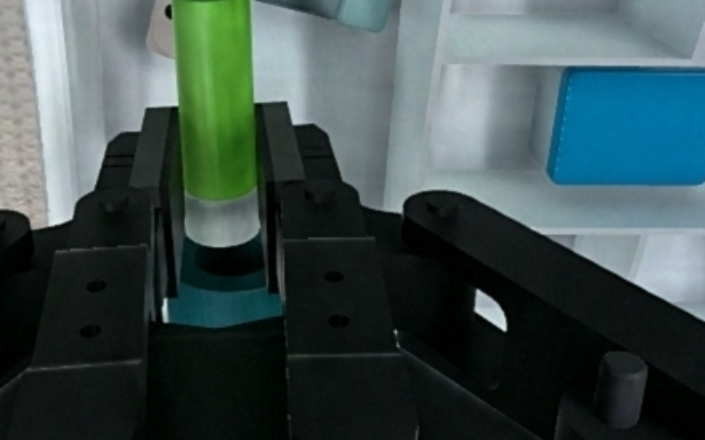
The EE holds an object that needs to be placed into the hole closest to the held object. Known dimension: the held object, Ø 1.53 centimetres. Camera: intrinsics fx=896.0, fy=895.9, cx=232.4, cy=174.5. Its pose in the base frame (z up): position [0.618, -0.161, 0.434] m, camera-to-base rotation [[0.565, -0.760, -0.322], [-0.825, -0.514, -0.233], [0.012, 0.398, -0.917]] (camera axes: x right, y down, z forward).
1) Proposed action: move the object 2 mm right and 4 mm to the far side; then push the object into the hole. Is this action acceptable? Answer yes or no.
Yes. It's already straight, so go ahead.
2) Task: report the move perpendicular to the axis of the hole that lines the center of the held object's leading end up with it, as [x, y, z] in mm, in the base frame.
[1.1, -1.4, -4.0]
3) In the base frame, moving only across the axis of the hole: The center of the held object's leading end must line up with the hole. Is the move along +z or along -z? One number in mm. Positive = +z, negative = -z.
-4
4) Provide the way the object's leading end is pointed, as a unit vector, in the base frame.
[-0.80, -0.60, -0.01]
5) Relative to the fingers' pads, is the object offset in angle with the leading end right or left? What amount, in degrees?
0°
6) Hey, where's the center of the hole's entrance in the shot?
(232, 256)
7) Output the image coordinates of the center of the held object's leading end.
(222, 230)
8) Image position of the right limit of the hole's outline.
(272, 254)
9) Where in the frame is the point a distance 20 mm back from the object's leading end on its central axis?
(218, 140)
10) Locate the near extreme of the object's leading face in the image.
(223, 248)
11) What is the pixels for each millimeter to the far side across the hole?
2.2
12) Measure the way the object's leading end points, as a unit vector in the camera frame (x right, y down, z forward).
[0.04, 0.91, 0.41]
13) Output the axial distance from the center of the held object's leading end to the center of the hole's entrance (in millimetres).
8 mm
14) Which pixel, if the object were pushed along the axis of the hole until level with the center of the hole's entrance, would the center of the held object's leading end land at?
(224, 266)
